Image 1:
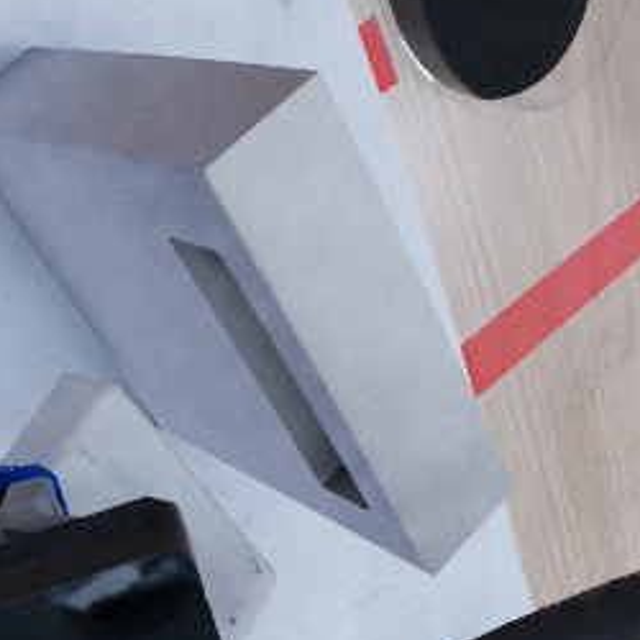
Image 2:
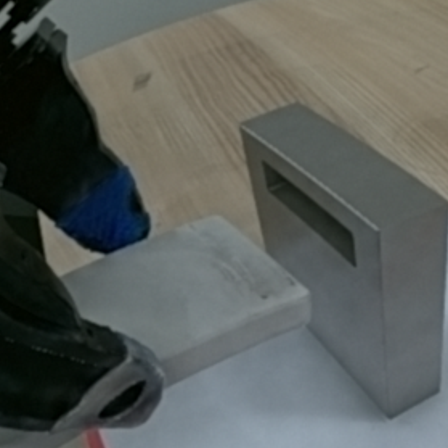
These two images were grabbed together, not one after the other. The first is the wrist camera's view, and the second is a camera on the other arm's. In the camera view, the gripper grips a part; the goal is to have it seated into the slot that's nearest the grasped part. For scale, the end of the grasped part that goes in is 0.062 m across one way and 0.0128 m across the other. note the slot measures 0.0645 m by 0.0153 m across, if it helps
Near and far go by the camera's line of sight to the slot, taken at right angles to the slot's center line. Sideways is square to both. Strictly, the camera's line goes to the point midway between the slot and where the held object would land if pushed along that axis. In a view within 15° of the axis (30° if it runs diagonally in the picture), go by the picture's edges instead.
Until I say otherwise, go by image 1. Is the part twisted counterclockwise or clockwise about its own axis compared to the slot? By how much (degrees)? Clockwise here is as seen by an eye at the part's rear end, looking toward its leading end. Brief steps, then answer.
Across its leading end, its midline runs from [93, 369] to [261, 569]
Matched to the slot, that would run from [90, 369] to [264, 570]
So it's rolled about 1° clockwise
=> clockwise, 1°
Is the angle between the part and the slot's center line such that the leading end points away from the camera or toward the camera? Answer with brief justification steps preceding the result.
If it were straight, the part would be seen about 78° from end-on
It's seen about 71° from end-on
Its rear end leans 78 - 71 = 7° toward the camera, so its leading end points away from the camera
=> away
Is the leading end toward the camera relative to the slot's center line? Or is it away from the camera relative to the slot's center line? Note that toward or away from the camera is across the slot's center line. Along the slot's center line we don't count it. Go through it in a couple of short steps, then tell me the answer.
Image 1: leading end at [184, 478], slot at [276, 382]
Image 2: leading end at [263, 262], slot at [305, 208]
Let g be the gap along the axis, d the offset away from image 1's camera, and s the offset to the right in image 1
s ≈ 0.5 mm
In image 1 it looks 23.6 mm out along the axis: 0.95 g + 0.31 d = 23.6
In image 2 it looks 11.3 mm across the axis (down is positive): 1.0 d - 0.03 s = 11.3
Solving: g = 21.1 mm, d = 11.3 mm
=> away
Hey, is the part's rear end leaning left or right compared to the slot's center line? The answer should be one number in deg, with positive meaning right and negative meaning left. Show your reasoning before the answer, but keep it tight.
Leading end at [184, 478]
10 mm back along its center line: [155, 523]
If it were straight, that would be at [145, 517]
The difference has a component of 10.6 px right
At about 5.65 px/mm, that's 10.6 / 5.65 = 1.9 mm
Its rear end leans asin(1.9 / 10) = 11° that way, so its leading end points left
=> 11
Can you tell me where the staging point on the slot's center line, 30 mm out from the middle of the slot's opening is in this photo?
[156, 502]
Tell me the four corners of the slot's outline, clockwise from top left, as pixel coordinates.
[165, 235], [219, 251], [373, 514], [321, 487]
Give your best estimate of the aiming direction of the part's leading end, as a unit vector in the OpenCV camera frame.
[0.51, -0.82, 0.27]
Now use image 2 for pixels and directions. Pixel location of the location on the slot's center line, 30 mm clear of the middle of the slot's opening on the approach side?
[225, 245]
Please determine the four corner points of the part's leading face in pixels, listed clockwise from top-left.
[221, 211], [315, 292], [312, 323], [221, 240]
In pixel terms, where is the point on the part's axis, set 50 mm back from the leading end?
[125, 319]
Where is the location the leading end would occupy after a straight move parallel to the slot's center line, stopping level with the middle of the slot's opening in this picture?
[318, 237]
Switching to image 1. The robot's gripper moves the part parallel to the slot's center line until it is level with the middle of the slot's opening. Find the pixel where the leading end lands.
[264, 398]
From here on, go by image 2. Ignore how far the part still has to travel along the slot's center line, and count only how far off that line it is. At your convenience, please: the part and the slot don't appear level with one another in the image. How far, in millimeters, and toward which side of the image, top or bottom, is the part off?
Toward the bottom, 11.4 mm
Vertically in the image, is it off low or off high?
Low
